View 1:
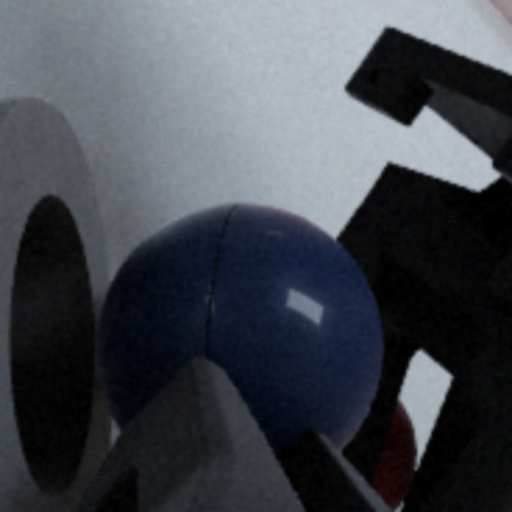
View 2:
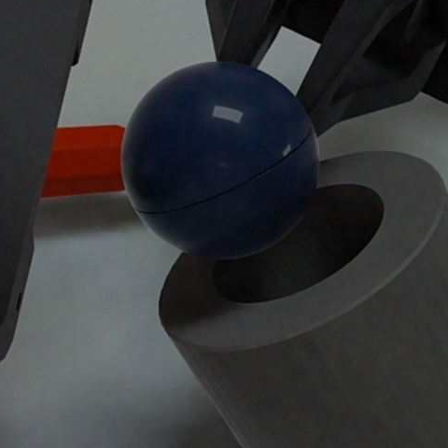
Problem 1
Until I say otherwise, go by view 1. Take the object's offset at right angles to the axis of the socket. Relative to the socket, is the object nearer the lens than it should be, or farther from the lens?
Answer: Farther
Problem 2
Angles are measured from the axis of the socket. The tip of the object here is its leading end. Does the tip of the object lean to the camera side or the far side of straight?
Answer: It leans to the far side, by 5°.
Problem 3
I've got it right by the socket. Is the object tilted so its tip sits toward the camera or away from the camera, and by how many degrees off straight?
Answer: Tip away from the camera, 5°
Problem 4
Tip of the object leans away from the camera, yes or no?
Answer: Yes
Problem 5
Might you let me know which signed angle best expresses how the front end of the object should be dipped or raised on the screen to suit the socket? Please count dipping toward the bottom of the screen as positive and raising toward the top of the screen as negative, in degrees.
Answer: +5°
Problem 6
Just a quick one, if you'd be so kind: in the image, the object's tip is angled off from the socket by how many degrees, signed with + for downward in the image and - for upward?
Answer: -5°
